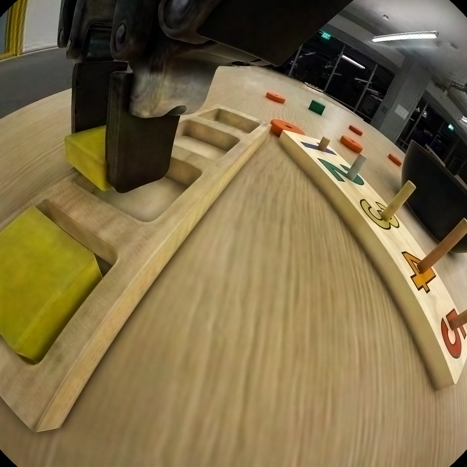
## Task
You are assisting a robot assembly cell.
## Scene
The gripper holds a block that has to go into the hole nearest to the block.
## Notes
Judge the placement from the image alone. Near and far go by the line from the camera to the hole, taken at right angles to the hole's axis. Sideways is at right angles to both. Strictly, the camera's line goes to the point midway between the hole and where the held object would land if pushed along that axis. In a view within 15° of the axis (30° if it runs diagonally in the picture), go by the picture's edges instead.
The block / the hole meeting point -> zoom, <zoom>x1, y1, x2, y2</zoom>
<zoom>0, 50, 270, 320</zoom>
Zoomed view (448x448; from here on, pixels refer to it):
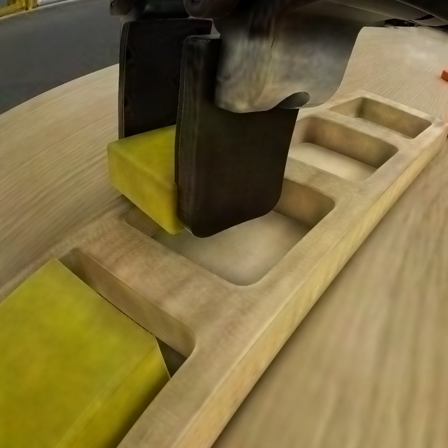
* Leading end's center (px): [191, 185]
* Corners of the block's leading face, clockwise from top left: [108, 183], [206, 151], [281, 190], [171, 238]
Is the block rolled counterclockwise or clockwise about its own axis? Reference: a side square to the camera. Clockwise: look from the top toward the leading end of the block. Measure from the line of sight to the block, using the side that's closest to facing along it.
Counterclockwise
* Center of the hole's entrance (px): [231, 205]
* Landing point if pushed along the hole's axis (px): [191, 191]
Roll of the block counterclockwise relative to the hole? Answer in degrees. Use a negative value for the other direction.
-10
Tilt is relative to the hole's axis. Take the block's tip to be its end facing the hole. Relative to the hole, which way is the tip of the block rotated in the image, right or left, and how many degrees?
Left, 2 degrees
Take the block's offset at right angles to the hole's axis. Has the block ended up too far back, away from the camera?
Yes
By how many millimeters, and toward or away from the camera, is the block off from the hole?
7 mm away from the camera.
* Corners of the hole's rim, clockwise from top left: [116, 216], [223, 153], [341, 201], [247, 292]
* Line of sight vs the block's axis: 63°
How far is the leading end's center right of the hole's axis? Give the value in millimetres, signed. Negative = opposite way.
-9
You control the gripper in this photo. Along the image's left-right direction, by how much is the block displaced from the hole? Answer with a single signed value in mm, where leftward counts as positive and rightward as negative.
+9 mm
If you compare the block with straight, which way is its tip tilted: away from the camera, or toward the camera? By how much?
Toward the camera, 4 degrees
